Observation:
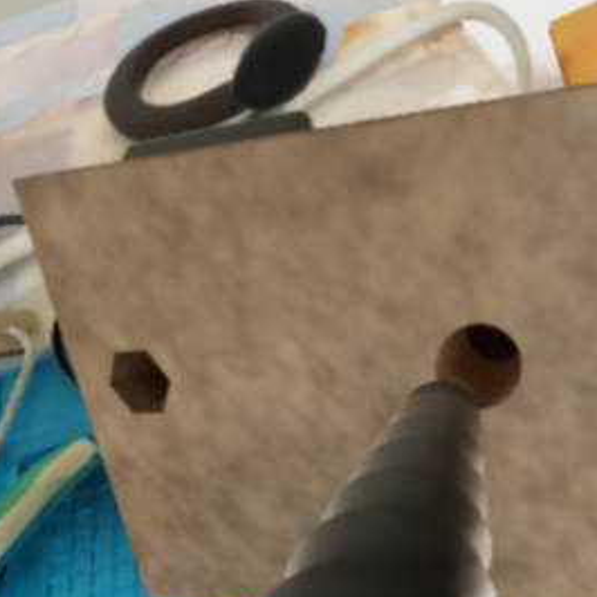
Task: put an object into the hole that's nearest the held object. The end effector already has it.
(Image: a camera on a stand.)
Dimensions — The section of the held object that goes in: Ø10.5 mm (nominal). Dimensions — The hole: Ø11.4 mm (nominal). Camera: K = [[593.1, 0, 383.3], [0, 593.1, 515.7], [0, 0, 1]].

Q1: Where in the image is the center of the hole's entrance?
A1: (477, 368)
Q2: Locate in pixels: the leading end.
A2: (440, 419)
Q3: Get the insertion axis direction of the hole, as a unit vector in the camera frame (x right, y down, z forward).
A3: [0.26, -0.45, 0.86]
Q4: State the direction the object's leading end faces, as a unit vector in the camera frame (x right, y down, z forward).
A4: [0.18, -0.49, 0.85]
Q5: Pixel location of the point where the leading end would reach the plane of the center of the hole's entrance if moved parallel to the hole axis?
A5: (485, 339)
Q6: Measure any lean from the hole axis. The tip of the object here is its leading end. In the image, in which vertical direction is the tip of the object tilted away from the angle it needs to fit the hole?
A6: Up
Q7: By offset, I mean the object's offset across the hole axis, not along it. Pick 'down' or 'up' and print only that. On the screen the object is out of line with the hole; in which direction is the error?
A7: up
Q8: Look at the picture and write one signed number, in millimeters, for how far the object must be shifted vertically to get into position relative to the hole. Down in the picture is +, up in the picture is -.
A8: +4 mm
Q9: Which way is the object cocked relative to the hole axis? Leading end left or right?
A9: left
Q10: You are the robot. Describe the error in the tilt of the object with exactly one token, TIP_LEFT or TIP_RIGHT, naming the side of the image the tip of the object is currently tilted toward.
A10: TIP_LEFT
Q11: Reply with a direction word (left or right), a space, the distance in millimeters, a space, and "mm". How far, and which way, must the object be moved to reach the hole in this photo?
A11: left 1 mm
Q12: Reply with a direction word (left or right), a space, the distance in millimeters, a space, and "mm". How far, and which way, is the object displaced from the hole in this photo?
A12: right 1 mm
